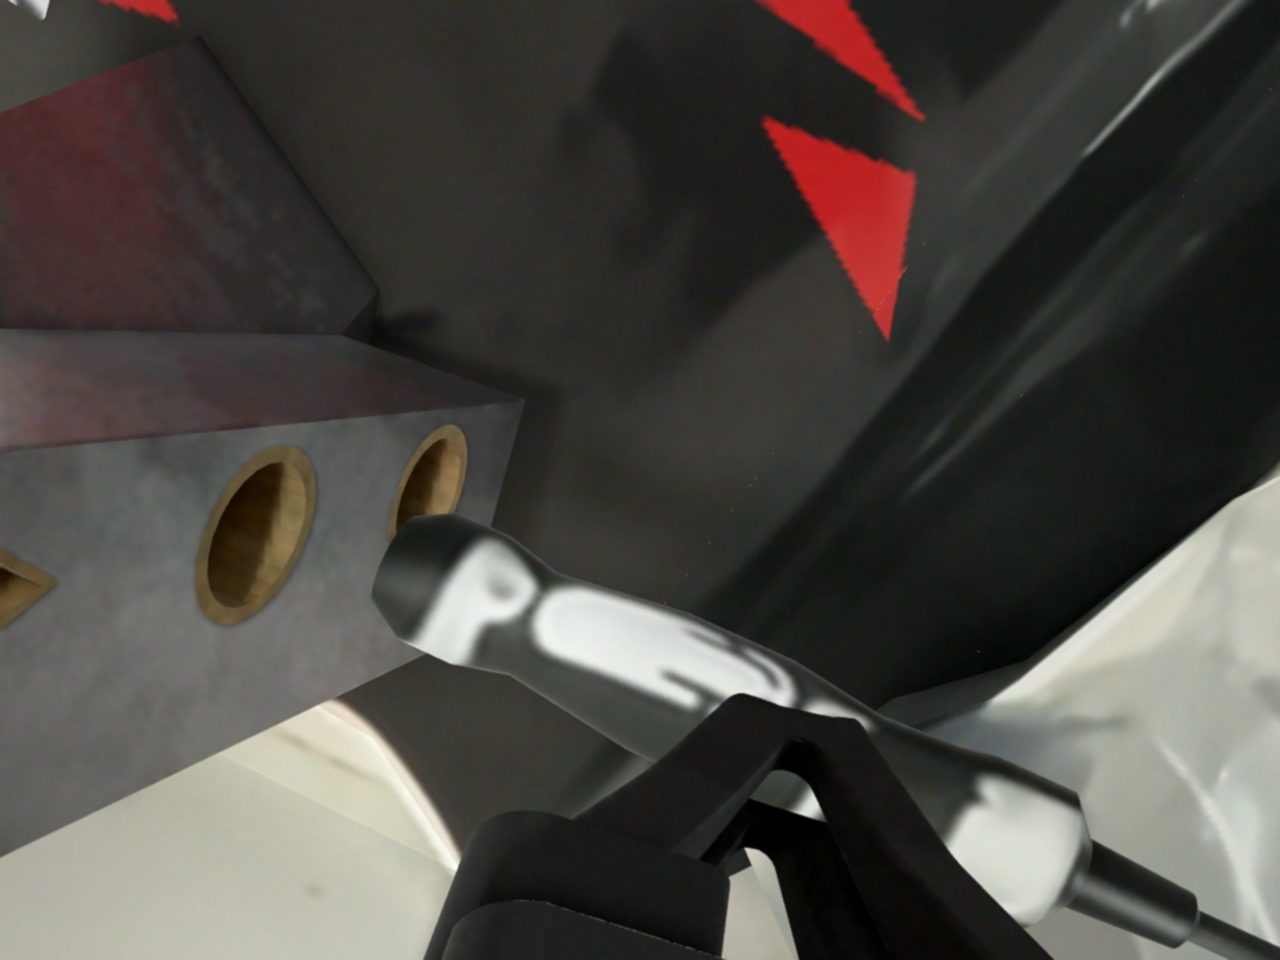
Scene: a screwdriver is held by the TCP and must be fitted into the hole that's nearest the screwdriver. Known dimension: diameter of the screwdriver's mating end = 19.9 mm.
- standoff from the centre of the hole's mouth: 1.8 cm
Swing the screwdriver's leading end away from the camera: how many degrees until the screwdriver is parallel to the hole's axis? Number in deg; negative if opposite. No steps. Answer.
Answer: 9.8
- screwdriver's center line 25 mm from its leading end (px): (551, 631)
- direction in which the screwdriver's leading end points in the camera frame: [-0.91, -0.40, 0.11]
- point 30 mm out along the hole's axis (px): (440, 608)
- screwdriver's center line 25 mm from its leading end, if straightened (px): (549, 621)
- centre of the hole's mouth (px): (258, 535)
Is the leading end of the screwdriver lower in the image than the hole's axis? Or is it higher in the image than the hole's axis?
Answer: higher
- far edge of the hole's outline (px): (294, 548)
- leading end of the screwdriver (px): (395, 560)
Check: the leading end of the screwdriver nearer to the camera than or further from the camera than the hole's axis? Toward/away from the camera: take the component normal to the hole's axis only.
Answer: further
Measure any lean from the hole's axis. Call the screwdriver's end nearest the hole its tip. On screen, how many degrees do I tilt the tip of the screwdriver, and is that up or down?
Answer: 2.9°, down
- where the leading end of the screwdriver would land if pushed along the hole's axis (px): (289, 518)
